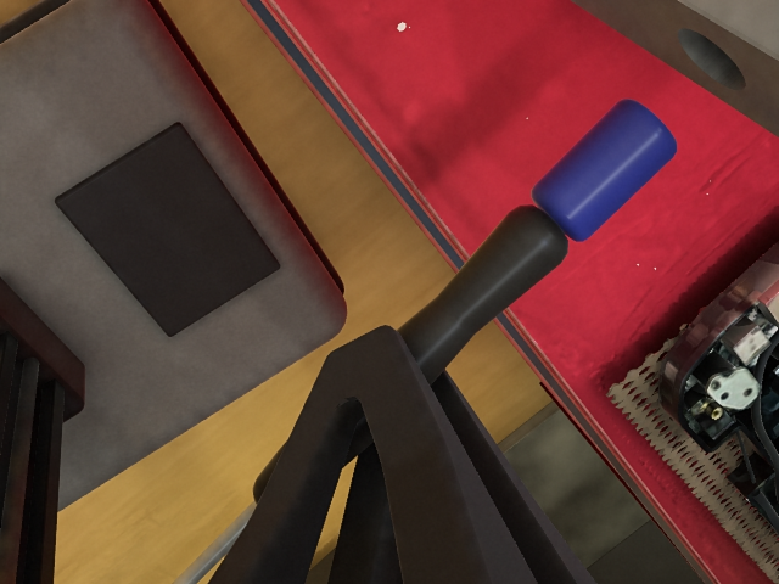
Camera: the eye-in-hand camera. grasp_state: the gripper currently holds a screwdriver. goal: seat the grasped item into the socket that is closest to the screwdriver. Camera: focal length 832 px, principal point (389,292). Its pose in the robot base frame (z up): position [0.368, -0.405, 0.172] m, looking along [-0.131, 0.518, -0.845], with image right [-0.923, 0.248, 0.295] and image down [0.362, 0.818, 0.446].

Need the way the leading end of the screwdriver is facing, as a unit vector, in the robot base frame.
[-0.88, -0.48, 0.00]
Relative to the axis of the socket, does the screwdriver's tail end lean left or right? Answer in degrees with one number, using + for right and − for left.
-1
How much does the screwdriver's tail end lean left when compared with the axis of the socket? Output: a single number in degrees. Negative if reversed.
1
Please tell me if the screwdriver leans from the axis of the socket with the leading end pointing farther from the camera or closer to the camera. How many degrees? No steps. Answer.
0 degrees
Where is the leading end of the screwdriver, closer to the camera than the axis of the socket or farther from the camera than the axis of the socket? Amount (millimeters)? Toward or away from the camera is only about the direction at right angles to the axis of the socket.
farther, 3.8 mm
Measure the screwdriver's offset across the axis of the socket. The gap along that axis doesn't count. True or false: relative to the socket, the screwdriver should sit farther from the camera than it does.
False
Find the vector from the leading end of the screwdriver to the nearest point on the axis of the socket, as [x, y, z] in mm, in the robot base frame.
[1.2, -2.1, 2.9]
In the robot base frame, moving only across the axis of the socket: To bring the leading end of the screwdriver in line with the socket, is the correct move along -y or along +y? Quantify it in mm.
-y, 2.1 mm
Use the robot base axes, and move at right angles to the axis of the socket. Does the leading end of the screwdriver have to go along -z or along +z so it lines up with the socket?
+z
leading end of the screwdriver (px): (652,121)
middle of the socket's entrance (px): (711,59)
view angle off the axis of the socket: 73 degrees
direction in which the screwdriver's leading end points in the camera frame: [0.69, -0.71, -0.14]
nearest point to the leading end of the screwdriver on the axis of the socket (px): (655,117)
